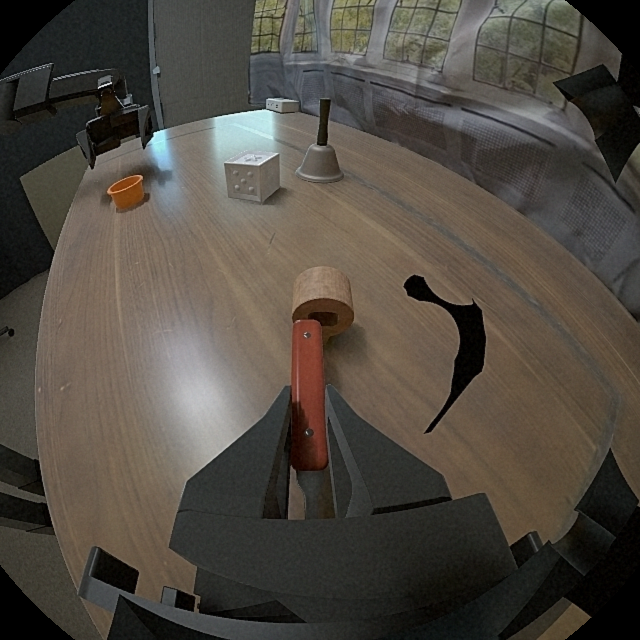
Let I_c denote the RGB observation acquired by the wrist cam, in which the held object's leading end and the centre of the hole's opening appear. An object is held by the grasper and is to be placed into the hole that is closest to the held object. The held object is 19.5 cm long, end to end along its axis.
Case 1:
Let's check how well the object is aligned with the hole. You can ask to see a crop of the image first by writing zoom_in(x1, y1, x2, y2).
zoom_in(240, 290, 390, 440)
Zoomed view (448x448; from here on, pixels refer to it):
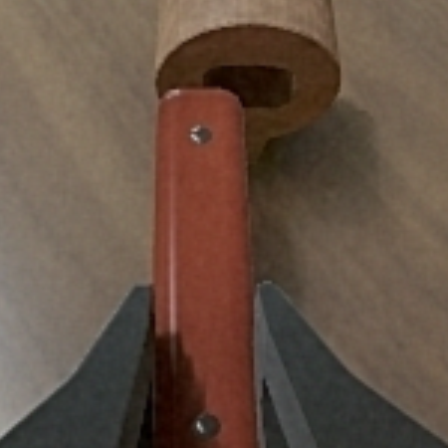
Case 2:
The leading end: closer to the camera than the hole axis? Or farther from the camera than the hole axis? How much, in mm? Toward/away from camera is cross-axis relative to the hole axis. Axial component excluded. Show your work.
Leading end at (199, 98), hole at (248, 87)
Gap along the axis ≈ 6.4 mm
Pushed straight in, it lands at (200, 73)
Its miss has a component of 13.5 px closer to the camera
Scale that way ≈ 3.01 px/mm
Offset = 13.5 / 3.01 = 4.5 mm
=> Closer, 4.5 mm
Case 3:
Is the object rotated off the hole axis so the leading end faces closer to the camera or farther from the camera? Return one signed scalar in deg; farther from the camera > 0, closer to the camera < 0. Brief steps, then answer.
Leading end at (199, 98)
50 mm back along its center line: (202, 323)
If it were straight, that would be at (197, 329)
The difference has a component of 6.2 px closer to the camera
At about 2.22 px/mm, that's 6.2 / 2.22 = 2.8 mm
Its rear end leans asin(2.8 / 50) = 3° that way, so its leading end points farther from the camera
=> 3
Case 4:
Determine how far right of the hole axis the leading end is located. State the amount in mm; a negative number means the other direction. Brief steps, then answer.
Leading end at (199, 98), hole at (248, 87)
Gap along the axis ≈ 6.4 mm
Pushed straight in, it lands at (200, 73)
Its miss has a component of 47.8 px left
Scale that way ≈ 4.76 px/mm
Offset = 47.8 / 4.76 = 10.0 mm
=> -10.0
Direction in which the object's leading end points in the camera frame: [-0.04, -0.75, 0.67]
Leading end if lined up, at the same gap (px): (248, 111)
